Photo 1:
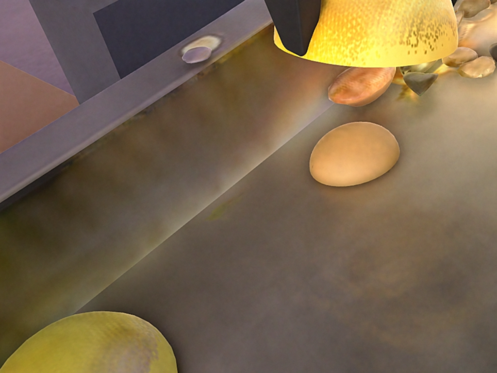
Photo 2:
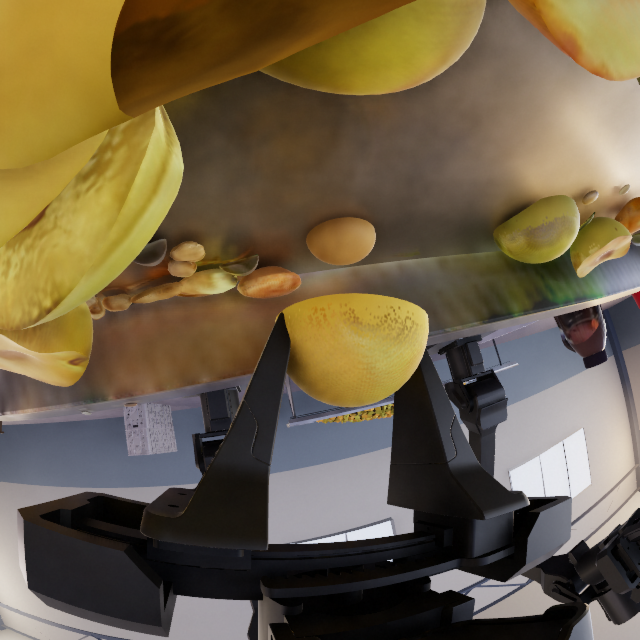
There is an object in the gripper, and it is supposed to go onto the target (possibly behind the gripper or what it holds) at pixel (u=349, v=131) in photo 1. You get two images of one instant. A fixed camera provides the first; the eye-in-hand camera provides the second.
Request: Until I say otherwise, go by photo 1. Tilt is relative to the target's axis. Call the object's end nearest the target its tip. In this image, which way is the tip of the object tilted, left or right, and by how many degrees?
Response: Left, 11 degrees

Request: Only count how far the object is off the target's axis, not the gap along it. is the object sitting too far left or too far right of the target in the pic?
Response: too far right

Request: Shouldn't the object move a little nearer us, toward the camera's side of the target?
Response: Yes

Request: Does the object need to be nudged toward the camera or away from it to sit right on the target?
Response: Toward it

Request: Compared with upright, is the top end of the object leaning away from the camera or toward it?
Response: away

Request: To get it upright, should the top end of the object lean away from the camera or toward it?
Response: toward

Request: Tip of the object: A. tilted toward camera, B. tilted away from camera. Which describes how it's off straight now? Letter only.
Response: A
